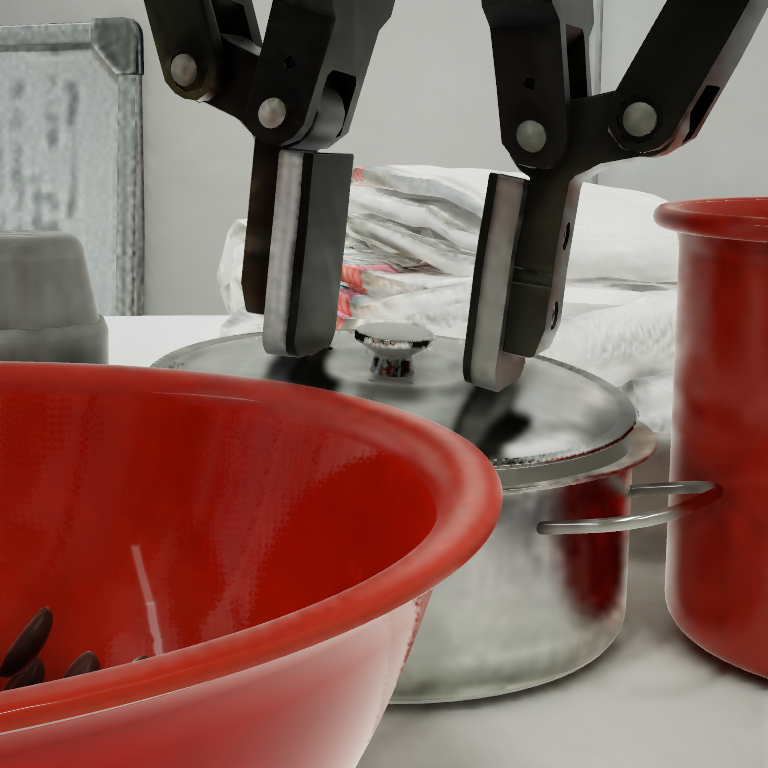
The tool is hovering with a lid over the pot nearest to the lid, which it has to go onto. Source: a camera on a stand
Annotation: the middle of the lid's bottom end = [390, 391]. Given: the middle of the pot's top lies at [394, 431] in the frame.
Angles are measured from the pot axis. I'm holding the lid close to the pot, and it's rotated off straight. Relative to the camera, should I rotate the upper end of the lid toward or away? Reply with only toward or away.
away

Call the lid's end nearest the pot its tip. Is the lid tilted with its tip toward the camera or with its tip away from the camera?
It's tilted 5.3° with its tip away from the camera.

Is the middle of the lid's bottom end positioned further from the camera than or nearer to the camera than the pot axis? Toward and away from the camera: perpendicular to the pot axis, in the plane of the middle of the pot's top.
Further

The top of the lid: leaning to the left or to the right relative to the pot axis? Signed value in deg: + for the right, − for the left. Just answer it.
4.0

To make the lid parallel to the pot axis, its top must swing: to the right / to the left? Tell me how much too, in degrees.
4.0 degrees left

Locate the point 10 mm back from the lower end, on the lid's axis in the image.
[394, 340]

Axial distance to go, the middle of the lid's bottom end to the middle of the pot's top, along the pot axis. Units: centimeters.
0.72 cm

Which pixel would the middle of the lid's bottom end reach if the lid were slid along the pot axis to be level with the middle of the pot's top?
[390, 428]

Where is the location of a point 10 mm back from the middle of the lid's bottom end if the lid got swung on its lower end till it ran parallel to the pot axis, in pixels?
[390, 339]
